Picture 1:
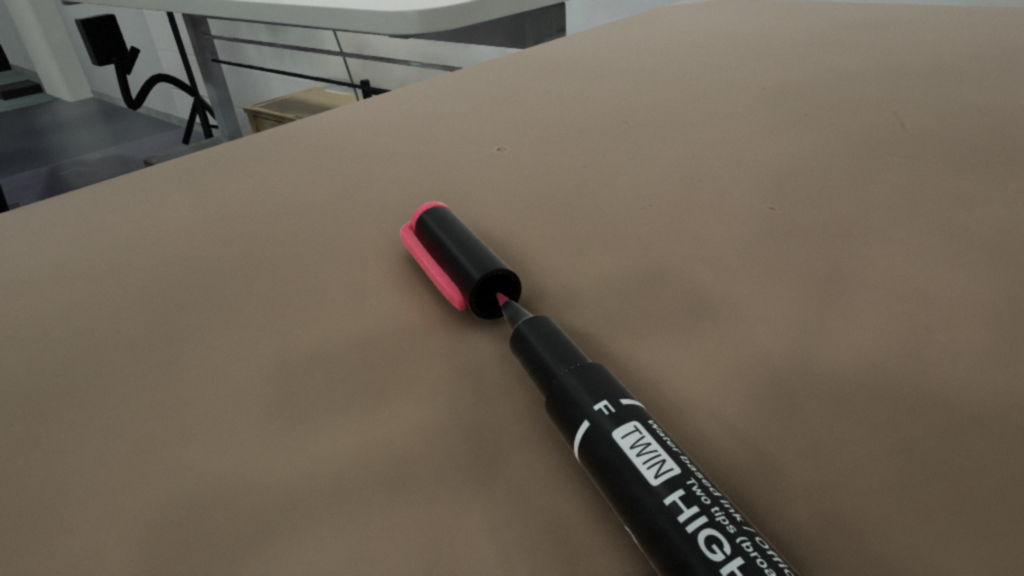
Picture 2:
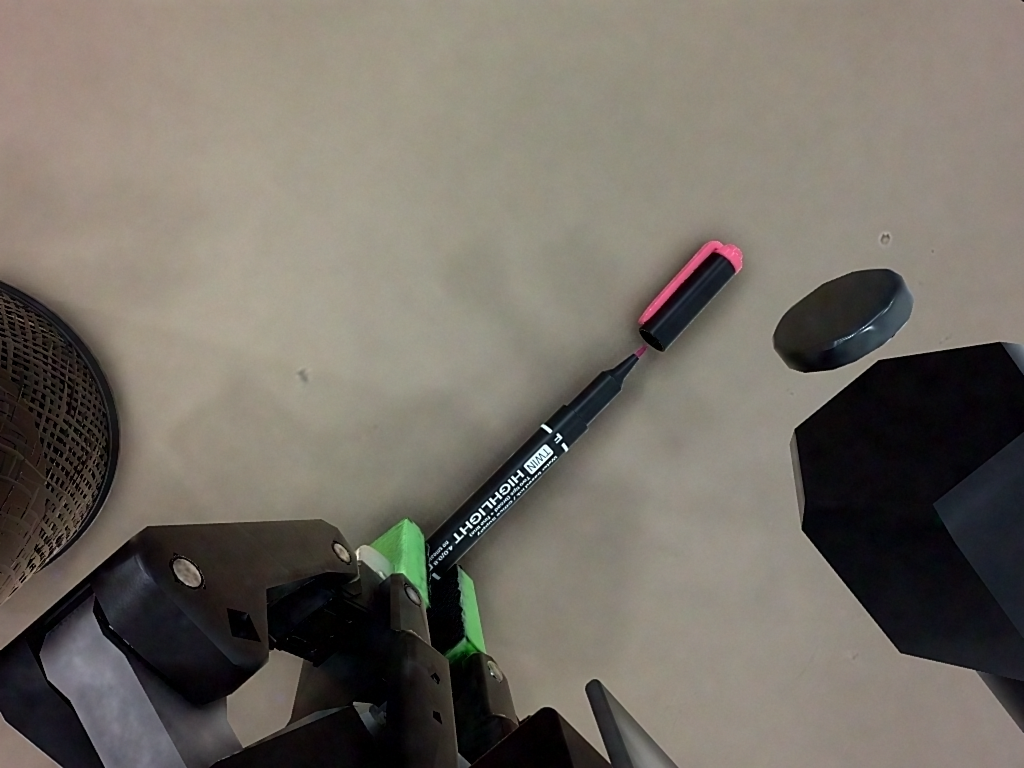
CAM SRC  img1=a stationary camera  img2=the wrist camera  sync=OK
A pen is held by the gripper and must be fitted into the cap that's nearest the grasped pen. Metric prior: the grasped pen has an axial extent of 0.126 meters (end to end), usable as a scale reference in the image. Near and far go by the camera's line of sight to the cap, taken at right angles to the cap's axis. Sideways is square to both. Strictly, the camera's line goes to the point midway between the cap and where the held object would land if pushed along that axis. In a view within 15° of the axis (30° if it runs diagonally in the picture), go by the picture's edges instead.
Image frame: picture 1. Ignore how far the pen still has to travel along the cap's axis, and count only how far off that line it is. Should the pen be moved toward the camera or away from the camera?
away from the camera
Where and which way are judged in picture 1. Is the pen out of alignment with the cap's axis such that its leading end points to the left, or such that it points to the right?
Right
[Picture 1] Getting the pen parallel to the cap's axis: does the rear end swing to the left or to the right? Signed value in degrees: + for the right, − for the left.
2
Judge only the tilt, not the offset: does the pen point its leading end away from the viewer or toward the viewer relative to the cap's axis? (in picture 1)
Away
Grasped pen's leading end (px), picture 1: (497, 293)
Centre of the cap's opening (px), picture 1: (496, 295)
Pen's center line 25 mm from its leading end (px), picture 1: (560, 370)
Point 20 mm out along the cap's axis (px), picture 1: (547, 353)
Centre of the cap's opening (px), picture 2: (651, 340)
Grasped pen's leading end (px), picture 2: (647, 345)
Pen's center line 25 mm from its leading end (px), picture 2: (589, 402)
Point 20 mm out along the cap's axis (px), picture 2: (607, 387)
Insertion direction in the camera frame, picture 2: [0.69, -0.72, 0.10]
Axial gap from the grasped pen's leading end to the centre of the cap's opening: 2.6 mm
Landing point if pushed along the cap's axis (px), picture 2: (652, 339)
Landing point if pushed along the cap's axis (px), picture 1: (492, 287)
